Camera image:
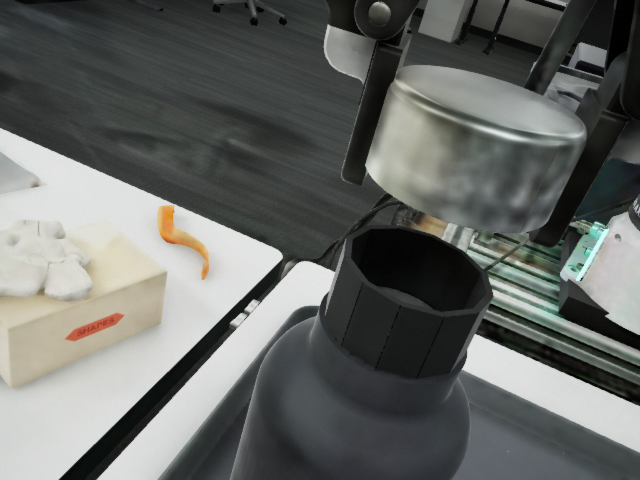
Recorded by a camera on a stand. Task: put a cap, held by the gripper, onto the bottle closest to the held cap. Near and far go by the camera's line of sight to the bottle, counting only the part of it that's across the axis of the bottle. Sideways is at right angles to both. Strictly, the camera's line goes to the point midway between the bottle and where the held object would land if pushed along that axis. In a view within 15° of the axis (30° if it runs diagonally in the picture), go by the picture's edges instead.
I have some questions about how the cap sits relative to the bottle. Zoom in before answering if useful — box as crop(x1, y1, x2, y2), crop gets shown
crop(240, 50, 580, 390)
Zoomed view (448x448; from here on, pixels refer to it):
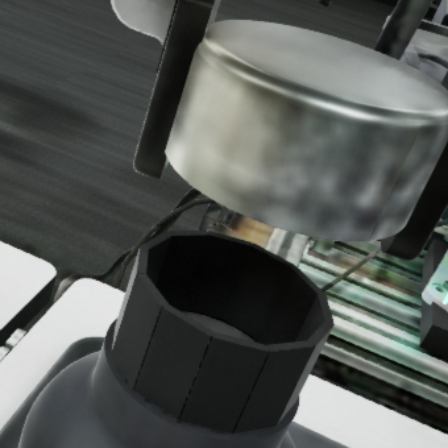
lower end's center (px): (284, 175)
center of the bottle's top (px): (235, 283)
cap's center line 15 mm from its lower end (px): (310, 106)
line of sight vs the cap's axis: 68.7 degrees
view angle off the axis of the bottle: 60.5 degrees
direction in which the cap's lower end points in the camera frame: [-0.21, 0.83, 0.51]
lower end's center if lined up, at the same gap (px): (276, 180)
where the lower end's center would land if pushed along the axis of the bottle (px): (243, 277)
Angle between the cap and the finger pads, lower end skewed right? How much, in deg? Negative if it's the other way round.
1.7
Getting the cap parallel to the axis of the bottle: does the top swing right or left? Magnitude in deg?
1.4 degrees right
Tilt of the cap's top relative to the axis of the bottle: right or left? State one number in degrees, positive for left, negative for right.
1.4
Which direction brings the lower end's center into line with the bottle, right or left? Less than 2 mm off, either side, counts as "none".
none
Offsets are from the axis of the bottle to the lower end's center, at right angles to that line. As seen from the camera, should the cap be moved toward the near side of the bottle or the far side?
near
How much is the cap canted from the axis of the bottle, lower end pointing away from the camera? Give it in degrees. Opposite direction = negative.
0.7
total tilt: 1.5 degrees
